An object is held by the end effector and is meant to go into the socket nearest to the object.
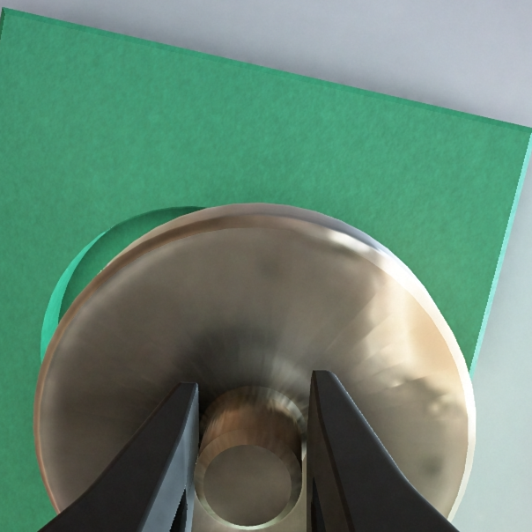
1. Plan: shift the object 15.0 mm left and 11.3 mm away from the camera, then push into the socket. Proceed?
No. Tilt the object's tail end 4° towards the camera, pivoting on its leading end. Then make that move, and slide it straight in.
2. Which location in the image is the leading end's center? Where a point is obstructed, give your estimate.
[257, 398]
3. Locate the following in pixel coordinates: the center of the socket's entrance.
[190, 355]
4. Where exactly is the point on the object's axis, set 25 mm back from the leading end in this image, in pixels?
[248, 476]
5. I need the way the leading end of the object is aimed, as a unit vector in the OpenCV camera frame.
[0.02, -0.16, 0.99]
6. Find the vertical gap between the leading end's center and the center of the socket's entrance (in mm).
45.6 mm
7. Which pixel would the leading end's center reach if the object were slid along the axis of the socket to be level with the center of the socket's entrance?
[264, 325]
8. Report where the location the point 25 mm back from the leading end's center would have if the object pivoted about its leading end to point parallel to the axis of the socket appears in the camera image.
[250, 465]
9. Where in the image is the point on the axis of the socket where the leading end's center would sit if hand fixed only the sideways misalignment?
[156, 438]
